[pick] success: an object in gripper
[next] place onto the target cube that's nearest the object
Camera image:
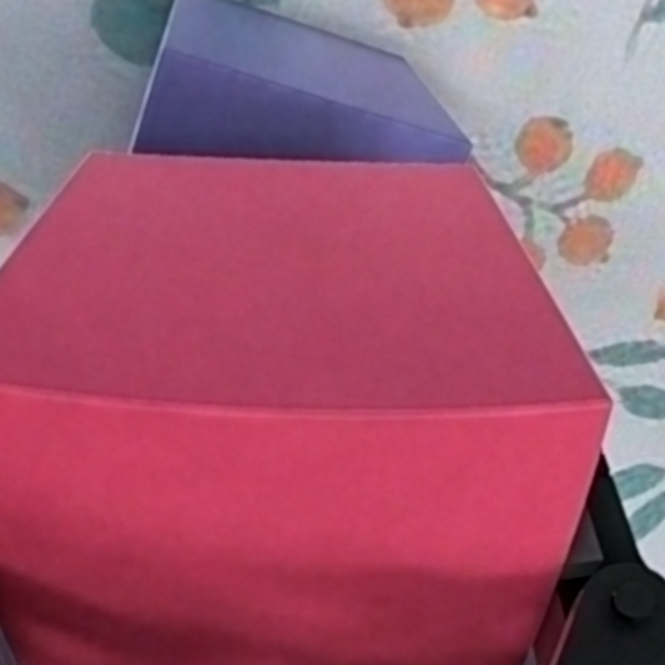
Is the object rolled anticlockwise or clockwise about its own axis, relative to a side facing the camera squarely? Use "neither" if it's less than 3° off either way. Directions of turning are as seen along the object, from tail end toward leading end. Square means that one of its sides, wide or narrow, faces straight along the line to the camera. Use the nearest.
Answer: neither
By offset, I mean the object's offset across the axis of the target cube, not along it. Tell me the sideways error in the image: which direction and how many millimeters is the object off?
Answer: Left, 1 mm
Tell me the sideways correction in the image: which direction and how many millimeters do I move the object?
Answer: Right, 1 mm
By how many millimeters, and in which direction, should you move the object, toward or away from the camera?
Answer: 4 mm toward the camera
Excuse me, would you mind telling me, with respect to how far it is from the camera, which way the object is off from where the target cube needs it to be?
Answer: Too far from the camera
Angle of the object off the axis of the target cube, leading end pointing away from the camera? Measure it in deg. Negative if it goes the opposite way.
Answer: 4
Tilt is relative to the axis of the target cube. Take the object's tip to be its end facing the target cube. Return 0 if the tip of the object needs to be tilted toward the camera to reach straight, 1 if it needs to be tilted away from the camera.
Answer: 0
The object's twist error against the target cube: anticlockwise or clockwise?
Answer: The twist error is anticlockwise.
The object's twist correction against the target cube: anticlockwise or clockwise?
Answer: The twist correction is clockwise.
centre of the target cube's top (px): (271, 241)
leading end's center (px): (277, 327)
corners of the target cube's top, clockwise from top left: (162, 45), (477, 144), (359, 388), (81, 321)
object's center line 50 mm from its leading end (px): (267, 512)
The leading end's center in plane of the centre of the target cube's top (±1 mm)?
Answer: no
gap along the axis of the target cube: 28 mm
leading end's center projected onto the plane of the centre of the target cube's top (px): (269, 255)
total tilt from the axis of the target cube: 7°
